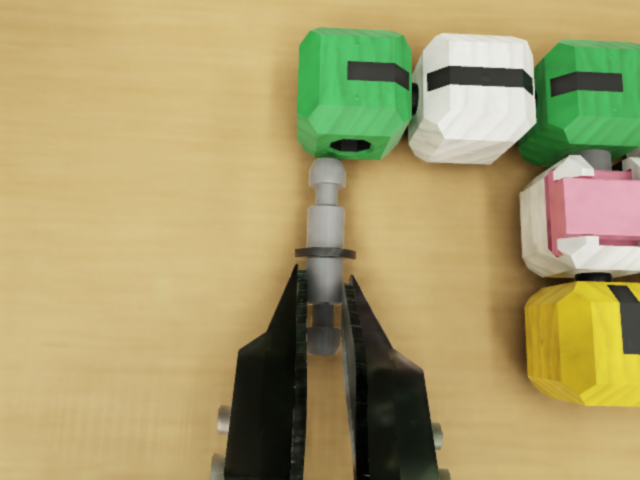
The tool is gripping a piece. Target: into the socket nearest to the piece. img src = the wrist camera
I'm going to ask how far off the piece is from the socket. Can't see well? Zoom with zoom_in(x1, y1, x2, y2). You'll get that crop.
zoom_in(250, 110, 420, 280)
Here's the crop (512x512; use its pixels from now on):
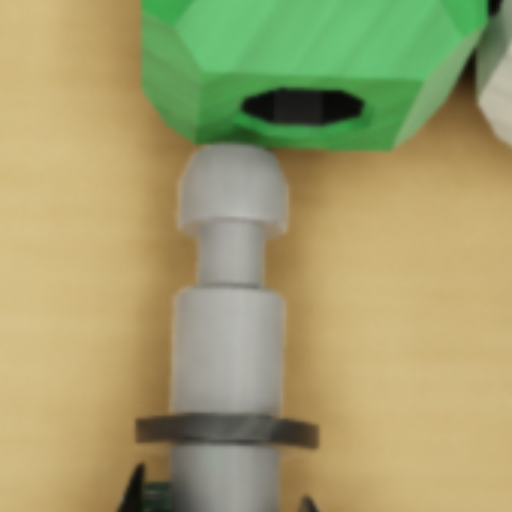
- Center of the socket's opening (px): (302, 111)
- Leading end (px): (234, 154)
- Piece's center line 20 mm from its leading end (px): (227, 371)
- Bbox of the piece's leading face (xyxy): [186, 139, 282, 167]
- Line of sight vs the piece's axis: 73 degrees
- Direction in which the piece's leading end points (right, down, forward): [0.03, -0.99, 0.15]
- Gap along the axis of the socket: 2.6 mm
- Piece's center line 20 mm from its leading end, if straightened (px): (228, 370)
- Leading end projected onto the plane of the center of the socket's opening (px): (234, 126)
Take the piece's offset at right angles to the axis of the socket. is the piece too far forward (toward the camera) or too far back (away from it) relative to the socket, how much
too far back, 4.5 mm
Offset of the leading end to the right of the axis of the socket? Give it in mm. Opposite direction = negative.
-6.1
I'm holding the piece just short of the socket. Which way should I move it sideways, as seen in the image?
Right.
